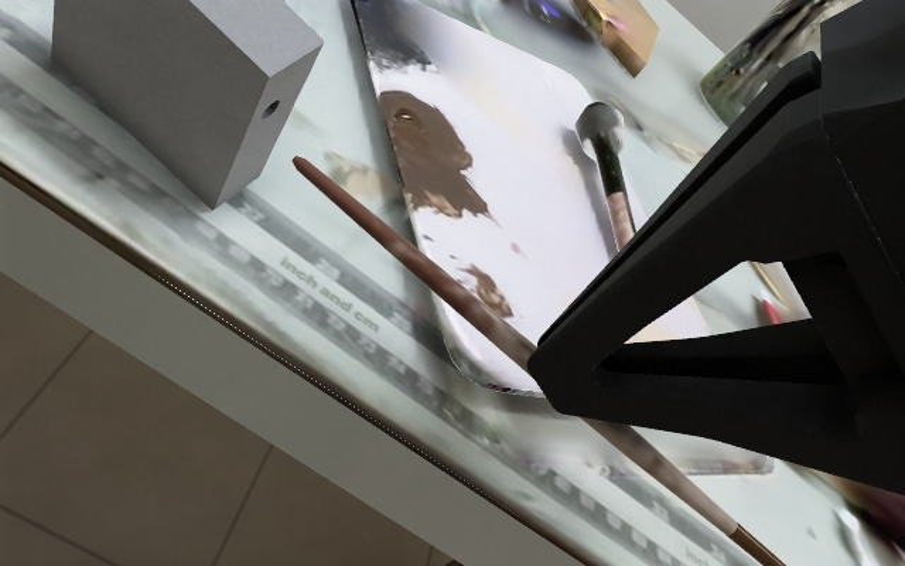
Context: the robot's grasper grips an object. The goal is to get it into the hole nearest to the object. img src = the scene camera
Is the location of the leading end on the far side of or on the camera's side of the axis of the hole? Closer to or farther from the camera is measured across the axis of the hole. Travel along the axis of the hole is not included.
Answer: camera's side

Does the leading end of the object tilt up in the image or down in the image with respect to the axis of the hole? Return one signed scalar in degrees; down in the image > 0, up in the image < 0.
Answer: 3

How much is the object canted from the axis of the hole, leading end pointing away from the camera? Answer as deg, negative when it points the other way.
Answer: 2

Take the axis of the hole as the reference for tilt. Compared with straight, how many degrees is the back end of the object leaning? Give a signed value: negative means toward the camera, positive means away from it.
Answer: -2°

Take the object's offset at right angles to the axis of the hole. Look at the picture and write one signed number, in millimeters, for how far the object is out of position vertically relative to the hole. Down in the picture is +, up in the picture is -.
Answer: +4 mm

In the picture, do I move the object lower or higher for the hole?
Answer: Move it higher in the picture.
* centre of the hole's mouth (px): (270, 110)
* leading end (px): (294, 158)
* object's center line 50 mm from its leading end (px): (466, 304)
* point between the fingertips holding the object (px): (547, 375)
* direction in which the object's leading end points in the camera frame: [-0.76, -0.65, -0.02]
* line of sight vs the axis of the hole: 75 deg
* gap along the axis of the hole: 12 mm
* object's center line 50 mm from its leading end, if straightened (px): (457, 314)
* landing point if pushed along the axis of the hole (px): (254, 120)
